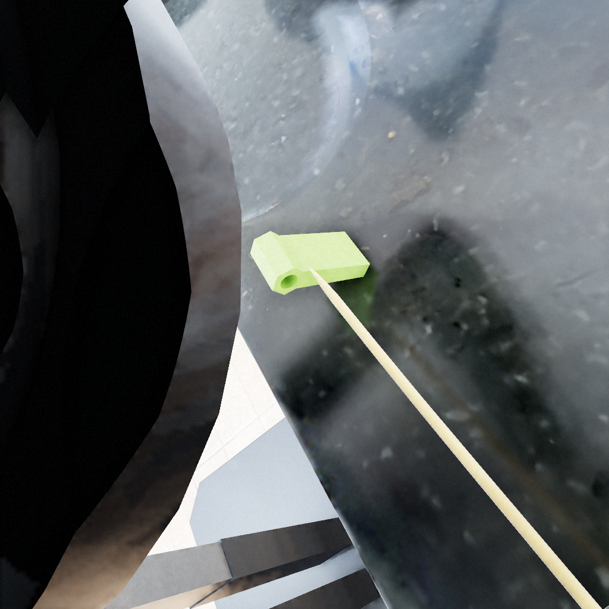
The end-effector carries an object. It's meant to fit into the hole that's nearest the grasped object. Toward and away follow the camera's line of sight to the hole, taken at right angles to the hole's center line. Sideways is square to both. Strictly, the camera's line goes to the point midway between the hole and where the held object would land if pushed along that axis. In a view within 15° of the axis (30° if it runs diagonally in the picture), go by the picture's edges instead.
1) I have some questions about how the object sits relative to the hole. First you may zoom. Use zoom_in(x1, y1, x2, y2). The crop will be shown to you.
zoom_in(240, 200, 360, 320)
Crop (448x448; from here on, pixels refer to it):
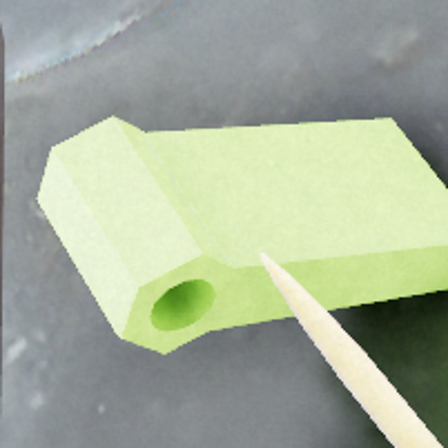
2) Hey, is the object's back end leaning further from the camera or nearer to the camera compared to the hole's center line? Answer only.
Nearer
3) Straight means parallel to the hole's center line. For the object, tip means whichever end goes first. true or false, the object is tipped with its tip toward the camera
false
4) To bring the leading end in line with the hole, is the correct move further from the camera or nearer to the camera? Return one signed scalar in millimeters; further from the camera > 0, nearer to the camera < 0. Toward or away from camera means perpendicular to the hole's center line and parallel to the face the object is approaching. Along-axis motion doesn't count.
9.0
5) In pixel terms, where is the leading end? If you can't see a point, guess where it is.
(261, 255)
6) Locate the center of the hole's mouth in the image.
(183, 305)
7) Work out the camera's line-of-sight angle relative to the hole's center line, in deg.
55°
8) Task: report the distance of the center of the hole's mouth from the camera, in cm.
23.3 cm
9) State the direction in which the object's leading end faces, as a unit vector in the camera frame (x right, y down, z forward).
[-0.49, -0.64, 0.58]
